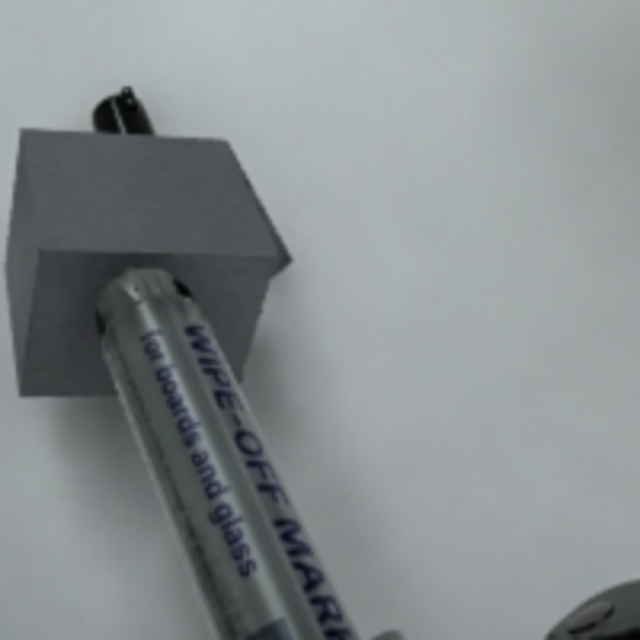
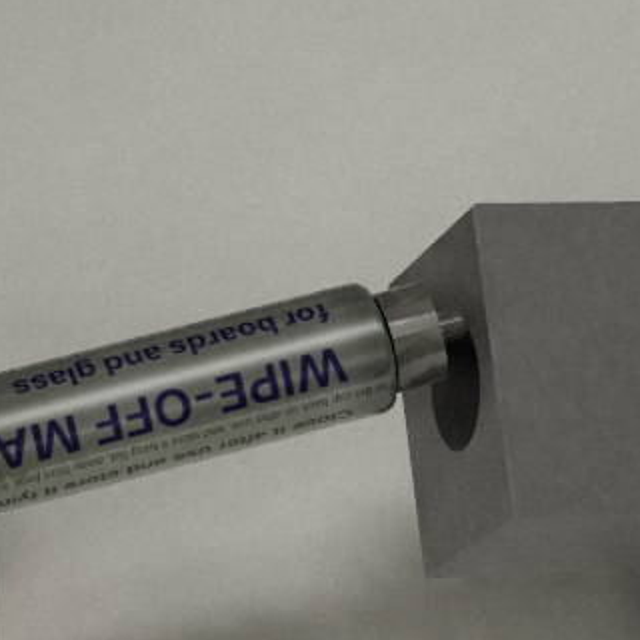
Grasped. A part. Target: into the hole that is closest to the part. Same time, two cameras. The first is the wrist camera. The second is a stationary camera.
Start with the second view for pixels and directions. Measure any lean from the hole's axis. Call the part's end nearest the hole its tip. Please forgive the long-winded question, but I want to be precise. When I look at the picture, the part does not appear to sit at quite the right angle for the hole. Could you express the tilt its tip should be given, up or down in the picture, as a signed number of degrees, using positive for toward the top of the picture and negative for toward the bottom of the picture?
-13°

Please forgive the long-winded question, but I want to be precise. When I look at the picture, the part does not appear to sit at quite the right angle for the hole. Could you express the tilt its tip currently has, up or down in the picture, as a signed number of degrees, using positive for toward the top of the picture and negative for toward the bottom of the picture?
+13°

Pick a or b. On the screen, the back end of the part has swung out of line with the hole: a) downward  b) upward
a

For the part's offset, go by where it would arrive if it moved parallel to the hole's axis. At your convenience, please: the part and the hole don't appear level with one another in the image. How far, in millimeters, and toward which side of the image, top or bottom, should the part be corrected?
Toward the bottom, 8.8 mm

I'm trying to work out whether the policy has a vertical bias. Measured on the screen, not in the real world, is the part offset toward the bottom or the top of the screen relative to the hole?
Top

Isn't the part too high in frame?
Yes

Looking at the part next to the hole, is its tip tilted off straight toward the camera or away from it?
Its tip is tilted off toward the camera.

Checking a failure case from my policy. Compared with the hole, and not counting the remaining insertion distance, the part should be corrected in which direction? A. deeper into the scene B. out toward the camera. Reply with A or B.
A

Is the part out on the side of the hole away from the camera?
No

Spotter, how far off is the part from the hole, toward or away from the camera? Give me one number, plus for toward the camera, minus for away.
+9.5 mm
